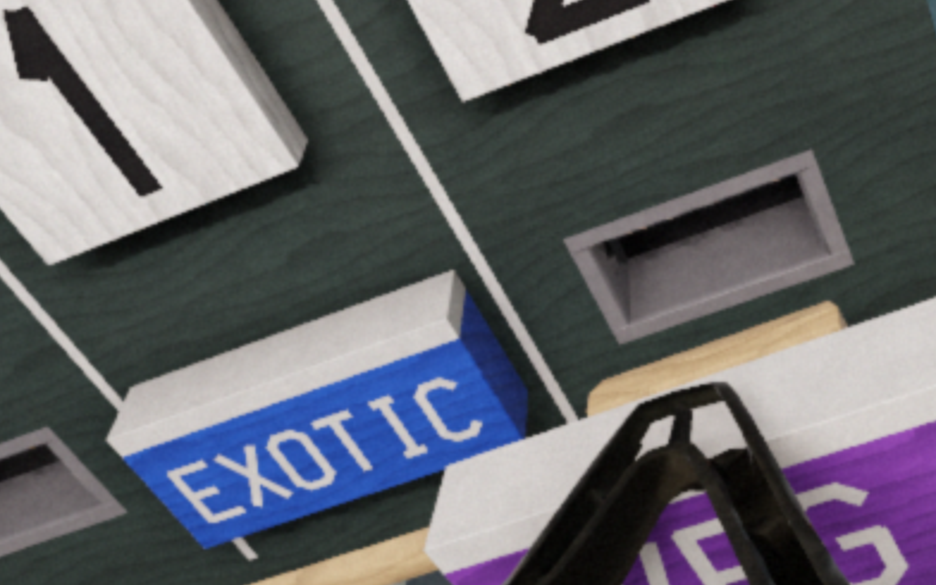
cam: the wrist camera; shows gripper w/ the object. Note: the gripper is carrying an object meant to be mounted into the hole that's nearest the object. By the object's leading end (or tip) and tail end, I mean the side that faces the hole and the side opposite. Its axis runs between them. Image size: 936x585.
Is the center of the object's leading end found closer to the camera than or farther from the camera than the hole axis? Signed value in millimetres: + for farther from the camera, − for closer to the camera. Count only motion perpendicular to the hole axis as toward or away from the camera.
-13.6
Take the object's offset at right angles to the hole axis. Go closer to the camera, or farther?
Farther.
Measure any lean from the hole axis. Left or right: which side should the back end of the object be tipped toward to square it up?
Right
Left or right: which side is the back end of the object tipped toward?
Left
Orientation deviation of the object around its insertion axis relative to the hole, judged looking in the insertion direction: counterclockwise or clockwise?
counterclockwise
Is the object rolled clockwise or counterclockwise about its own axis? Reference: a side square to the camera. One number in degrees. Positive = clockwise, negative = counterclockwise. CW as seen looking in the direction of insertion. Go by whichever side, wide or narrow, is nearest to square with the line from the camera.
-24.3
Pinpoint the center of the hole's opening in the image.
(709, 252)
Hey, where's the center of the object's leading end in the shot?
(733, 376)
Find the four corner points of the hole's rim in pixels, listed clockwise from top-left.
(589, 247), (796, 173), (828, 256), (629, 324)
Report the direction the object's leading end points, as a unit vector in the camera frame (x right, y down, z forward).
[0.06, -0.58, 0.81]
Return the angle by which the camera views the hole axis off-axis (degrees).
34.5°
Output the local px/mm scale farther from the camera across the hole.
4.2
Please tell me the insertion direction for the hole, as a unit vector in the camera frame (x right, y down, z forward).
[-0.04, -0.58, 0.82]
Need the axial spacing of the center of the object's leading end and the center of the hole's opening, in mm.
53.8 mm
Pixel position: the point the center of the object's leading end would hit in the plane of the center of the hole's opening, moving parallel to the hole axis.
(705, 192)
